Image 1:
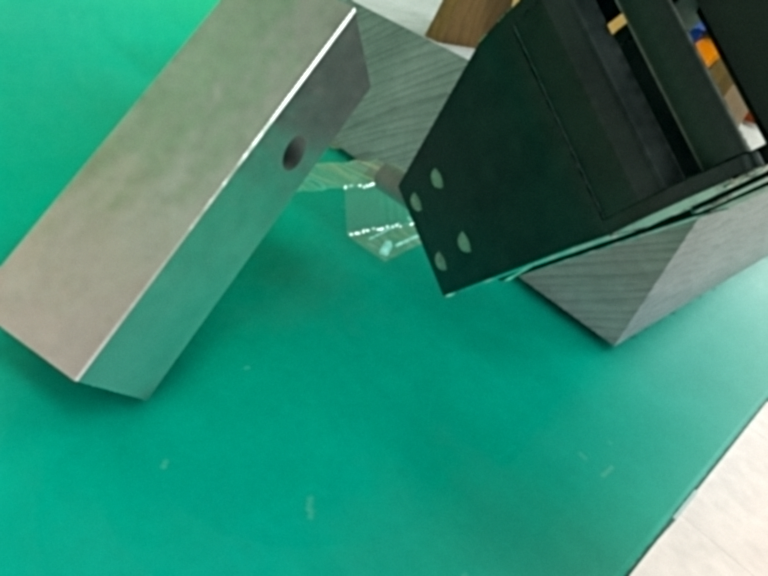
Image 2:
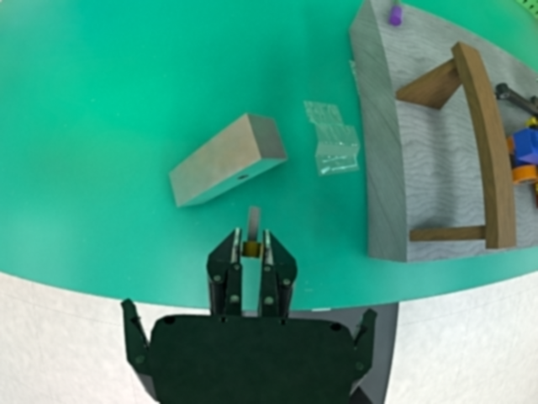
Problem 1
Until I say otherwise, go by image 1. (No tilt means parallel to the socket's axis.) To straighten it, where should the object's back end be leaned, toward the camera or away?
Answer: It should be leaned away from the camera.
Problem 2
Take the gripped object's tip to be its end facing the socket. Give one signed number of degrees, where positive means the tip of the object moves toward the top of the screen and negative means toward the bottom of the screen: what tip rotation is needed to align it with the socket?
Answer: -5
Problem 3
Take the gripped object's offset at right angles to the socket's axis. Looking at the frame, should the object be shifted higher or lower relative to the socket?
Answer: Lower
